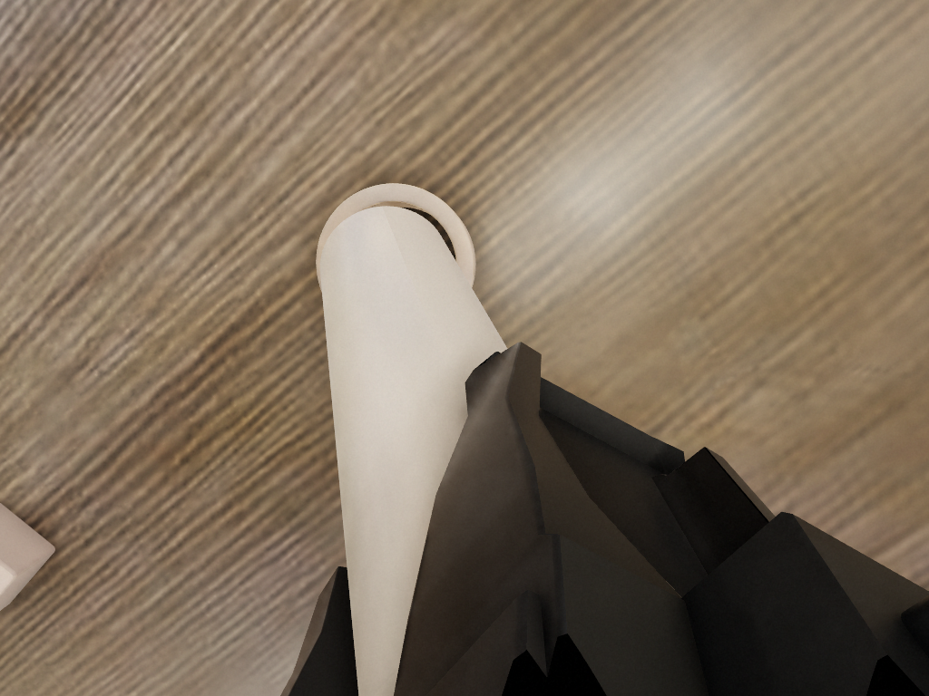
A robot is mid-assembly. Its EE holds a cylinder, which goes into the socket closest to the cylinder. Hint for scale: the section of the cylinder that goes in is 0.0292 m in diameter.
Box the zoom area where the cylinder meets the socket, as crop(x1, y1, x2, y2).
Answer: crop(30, 0, 540, 510)
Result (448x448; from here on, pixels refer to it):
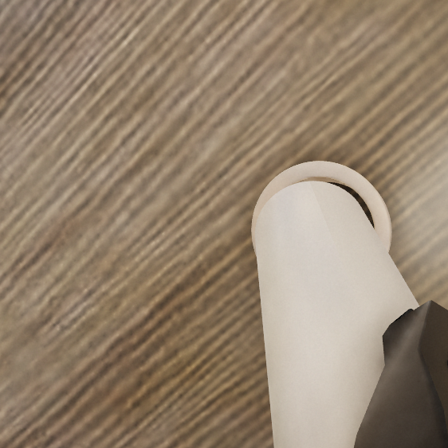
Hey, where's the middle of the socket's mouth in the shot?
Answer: [319, 233]
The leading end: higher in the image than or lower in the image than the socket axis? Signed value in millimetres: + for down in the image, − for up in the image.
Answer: +0.1
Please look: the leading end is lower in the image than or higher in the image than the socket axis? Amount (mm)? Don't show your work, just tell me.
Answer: Lower, 0.1 mm
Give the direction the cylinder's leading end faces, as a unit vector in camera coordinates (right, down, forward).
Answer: [-0.26, -0.56, 0.79]
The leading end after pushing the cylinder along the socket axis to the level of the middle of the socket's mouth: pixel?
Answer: [321, 234]
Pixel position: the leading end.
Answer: [312, 235]
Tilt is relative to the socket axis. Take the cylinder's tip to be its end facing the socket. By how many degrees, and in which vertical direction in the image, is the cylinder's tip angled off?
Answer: 24.0° up
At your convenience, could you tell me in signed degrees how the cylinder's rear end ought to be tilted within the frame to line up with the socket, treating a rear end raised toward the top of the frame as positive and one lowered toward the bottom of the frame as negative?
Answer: +24.0°
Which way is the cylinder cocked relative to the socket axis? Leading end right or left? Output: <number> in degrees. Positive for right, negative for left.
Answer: -17.8
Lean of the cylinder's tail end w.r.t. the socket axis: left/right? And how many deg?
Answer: Right, 17.8°
